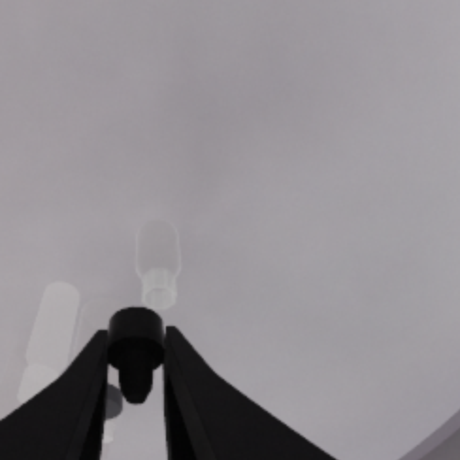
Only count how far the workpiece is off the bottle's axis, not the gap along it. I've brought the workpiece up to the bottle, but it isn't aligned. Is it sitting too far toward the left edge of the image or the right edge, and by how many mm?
The left edge, 8.2 mm

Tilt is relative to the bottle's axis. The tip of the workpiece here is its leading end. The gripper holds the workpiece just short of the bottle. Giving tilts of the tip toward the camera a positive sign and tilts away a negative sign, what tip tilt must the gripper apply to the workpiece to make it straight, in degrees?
+3°

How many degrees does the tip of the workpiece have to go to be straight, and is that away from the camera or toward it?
3°, toward the camera

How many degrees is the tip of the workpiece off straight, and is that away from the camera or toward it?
3°, away from the camera

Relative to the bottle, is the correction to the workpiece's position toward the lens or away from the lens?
Away from the lens

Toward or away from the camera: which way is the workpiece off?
Toward the camera
